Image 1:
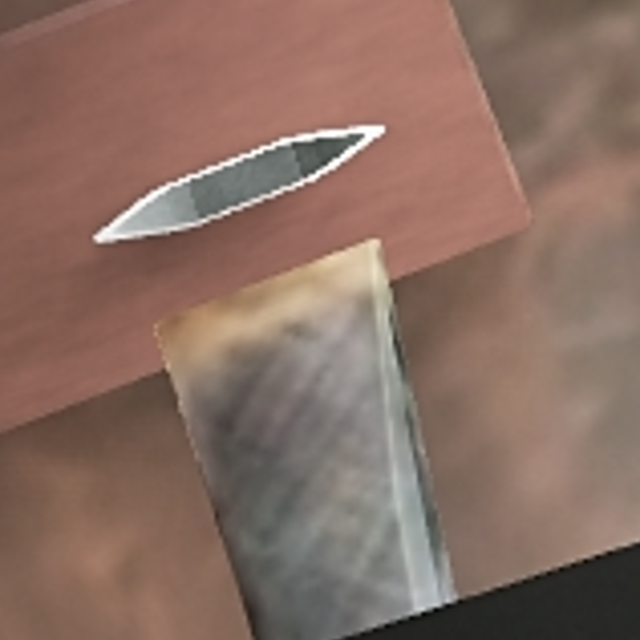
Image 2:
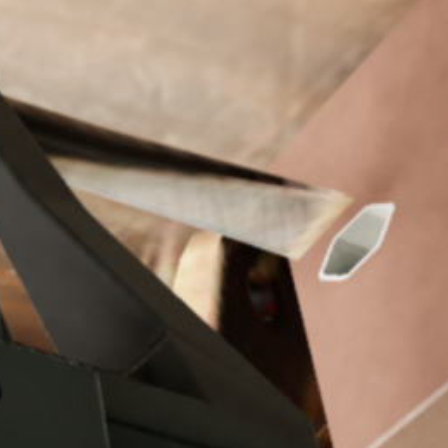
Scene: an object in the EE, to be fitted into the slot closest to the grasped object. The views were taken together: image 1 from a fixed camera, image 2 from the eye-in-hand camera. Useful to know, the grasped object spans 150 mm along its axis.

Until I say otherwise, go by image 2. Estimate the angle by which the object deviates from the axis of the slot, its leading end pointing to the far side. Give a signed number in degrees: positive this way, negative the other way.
7
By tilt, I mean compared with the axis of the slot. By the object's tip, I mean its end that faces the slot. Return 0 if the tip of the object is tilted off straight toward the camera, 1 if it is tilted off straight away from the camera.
1
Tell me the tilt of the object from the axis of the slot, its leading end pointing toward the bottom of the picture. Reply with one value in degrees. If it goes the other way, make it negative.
-3
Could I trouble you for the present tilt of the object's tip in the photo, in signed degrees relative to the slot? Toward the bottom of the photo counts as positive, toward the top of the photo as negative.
-3°
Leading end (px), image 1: (266, 283)
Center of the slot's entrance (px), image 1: (239, 183)
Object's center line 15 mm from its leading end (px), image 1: (320, 488)
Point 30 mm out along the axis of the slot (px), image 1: (381, 601)
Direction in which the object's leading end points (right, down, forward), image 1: [-0.26, -0.81, 0.53]
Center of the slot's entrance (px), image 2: (355, 242)
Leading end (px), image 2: (323, 228)
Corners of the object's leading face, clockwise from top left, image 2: (351, 193), (354, 199), (297, 262), (294, 255)
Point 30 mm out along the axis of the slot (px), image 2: (214, 189)
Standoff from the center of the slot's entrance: 7 mm
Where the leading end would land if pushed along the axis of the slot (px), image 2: (357, 240)
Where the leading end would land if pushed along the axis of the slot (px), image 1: (233, 186)
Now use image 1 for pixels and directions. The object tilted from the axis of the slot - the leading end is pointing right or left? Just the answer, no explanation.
Right
